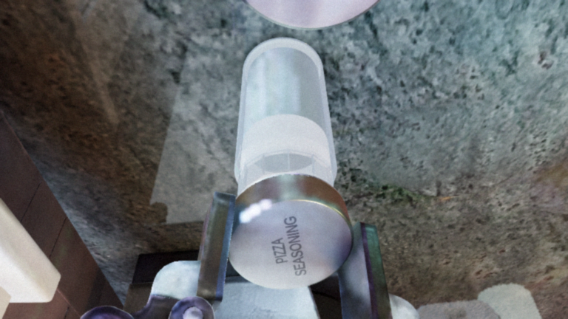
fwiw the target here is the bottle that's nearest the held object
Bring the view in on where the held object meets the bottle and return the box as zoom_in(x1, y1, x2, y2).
zoom_in(180, 119, 380, 319)
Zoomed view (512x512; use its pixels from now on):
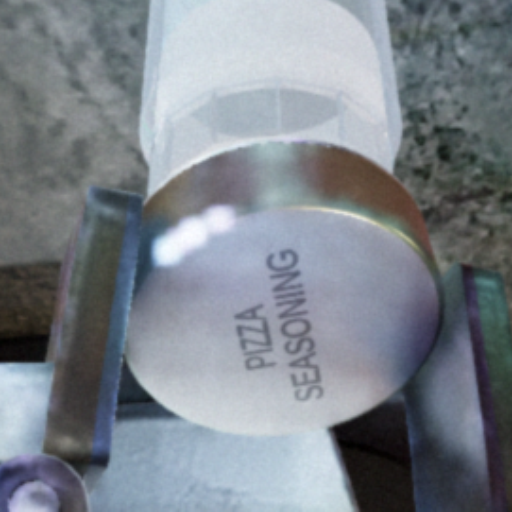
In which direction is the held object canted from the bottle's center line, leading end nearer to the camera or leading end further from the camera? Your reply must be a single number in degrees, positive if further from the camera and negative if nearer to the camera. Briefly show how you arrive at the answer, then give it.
Leading end at [274, 261]
10 mm back along its center line: [282, 310]
If it were straight, that would be at [276, 321]
The difference has a component of 8.9 px nearer to the camera
At about 3.86 px/mm, that's 8.9 / 3.86 = 2.3 mm
Its tail end leans asin(2.3 / 10) = 13° that way, so its leading end points further from the camera
Final answer: 13
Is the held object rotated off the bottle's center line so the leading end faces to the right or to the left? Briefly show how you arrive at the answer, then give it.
Leading end at [274, 261]
10 mm back along its center line: [282, 310]
If it were straight, that would be at [276, 321]
The difference has a component of 5.7 px to the right
At about 7.21 px/mm, that's 5.7 / 7.21 = 0.8 mm
Its tail end leans asin(0.8 / 10) = 5° that way, so its leading end points to the left
Final answer: left
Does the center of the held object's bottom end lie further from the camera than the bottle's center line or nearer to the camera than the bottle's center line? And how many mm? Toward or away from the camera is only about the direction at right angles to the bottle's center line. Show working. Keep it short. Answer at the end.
Leading end at [274, 261], bottle at [273, 210]
Gap along the axis ≈ 10.9 mm
Pushed straight on, it lands at [273, 202]
Its miss has a component of 8.7 px nearer to the camera
Scale that way ≈ 3.98 px/mm
Offset = 8.7 / 3.98 = 2.2 mm
Final answer: 2.2 mm nearer
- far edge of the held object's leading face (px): [280, 367]
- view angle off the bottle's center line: 53°
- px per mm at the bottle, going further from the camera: 3.9
